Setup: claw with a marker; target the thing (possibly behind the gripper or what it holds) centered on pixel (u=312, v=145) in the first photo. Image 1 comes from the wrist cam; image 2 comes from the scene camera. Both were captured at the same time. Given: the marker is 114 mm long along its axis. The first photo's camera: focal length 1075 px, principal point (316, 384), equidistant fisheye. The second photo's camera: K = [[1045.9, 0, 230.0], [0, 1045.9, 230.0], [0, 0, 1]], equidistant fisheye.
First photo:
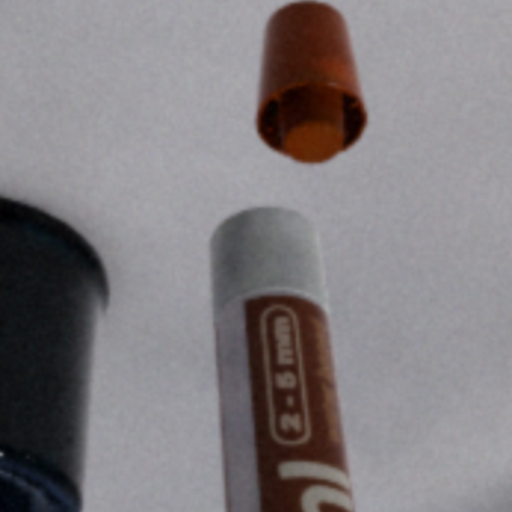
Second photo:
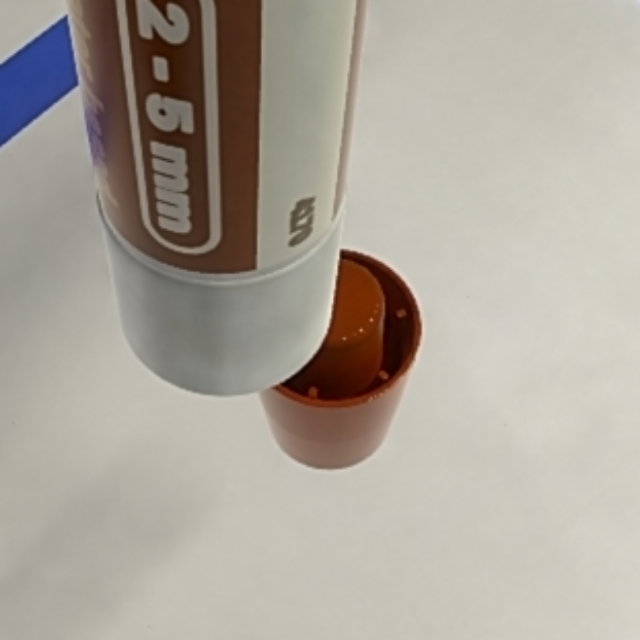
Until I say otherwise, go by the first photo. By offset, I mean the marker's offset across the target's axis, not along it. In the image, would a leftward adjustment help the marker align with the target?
No

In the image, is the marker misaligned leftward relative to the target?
Yes

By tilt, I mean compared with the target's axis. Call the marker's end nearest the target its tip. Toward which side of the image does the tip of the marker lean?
Left

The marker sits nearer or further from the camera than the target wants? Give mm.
Further, 9 mm.

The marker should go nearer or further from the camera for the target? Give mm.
Nearer, 9 mm.

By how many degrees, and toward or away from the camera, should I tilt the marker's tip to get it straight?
3.2 degrees, toward the camera.
